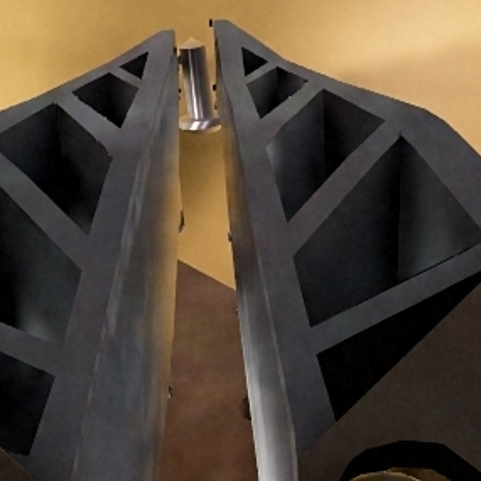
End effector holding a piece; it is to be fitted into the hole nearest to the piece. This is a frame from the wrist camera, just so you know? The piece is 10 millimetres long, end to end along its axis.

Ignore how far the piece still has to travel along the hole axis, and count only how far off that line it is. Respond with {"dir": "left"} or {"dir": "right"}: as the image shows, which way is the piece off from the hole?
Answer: {"dir": "left"}
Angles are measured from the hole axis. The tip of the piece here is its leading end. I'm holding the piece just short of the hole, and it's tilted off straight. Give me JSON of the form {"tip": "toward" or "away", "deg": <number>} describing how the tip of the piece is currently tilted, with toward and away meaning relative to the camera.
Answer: {"tip": "toward", "deg": 6}
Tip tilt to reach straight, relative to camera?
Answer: 6° away from the camera.
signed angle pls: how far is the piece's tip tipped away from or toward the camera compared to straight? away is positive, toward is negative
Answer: -6°
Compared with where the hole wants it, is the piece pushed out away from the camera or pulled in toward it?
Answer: Pushed out
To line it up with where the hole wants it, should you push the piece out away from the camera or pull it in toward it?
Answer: Pull in
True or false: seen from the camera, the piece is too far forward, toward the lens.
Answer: False
